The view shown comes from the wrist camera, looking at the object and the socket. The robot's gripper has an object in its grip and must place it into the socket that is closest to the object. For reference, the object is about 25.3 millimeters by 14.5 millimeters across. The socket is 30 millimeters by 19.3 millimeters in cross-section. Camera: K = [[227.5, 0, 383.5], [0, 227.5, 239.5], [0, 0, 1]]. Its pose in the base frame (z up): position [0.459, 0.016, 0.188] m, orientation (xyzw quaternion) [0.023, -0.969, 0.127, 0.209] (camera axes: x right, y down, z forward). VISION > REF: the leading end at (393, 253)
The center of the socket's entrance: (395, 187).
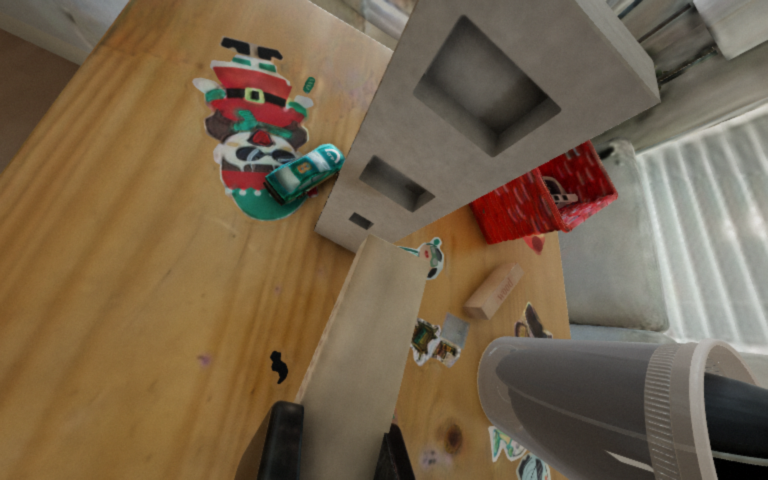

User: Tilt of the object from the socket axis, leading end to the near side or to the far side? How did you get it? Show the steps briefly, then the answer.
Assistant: If it were straight, the object would be seen about 69° from end-on
It's seen about 65° from end-on
Its back end leans 69 - 65 = 4° to the near side, so its leading end points to the far side
So: Far side

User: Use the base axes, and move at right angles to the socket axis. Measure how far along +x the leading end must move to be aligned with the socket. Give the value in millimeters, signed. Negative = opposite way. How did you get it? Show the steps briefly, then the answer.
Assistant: Move right ≈ -10.2 mm, along [-0.87, 0.39, 0.29]
Move to the far side ≈ -1.8 mm, along [-0.26, 0.12, -0.96]
x: -10.2 × -0.87 + -1.8 × -0.26 = 9.3 mm
So: 9.3

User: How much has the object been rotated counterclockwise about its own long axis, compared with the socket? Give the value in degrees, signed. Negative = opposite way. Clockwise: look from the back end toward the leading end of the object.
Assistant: 5

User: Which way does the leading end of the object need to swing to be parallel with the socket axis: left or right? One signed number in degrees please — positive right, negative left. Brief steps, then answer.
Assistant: Leading end at (393, 253)
50 mm back along its center line: (343, 403)
If it were straight, that would be at (335, 397)
The difference has a component of 8.8 px right
At about 3.41 px/mm, that's 8.8 / 3.41 = 2.6 mm
Its back end leans asin(2.6 / 50) = 3° that way, so its leading end points left
So: 3

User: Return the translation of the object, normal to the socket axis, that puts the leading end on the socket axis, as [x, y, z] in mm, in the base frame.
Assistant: [9.4, -4.2, -1.2]

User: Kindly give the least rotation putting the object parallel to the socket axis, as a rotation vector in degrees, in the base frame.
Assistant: [-4, 2, -2]

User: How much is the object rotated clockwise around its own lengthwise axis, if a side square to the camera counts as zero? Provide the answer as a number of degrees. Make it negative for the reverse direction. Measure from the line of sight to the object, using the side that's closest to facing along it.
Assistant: 16

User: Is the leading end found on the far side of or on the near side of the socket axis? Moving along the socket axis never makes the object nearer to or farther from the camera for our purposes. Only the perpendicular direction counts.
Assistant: Far side

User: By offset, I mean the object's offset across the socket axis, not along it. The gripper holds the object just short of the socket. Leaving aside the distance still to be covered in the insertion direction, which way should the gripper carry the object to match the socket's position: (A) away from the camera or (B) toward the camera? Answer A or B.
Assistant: B

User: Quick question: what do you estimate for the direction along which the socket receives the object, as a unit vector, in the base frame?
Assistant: [-0.41, -0.91, 0.00]

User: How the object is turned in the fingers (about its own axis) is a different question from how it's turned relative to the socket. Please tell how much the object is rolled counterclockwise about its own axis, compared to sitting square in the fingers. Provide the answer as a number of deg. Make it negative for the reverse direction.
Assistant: 11
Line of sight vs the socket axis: 54°
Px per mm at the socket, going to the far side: 1.4
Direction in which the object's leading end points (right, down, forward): [0.31, -0.84, 0.45]
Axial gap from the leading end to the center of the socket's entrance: 27.5 mm
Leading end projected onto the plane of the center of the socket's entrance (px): (416, 198)
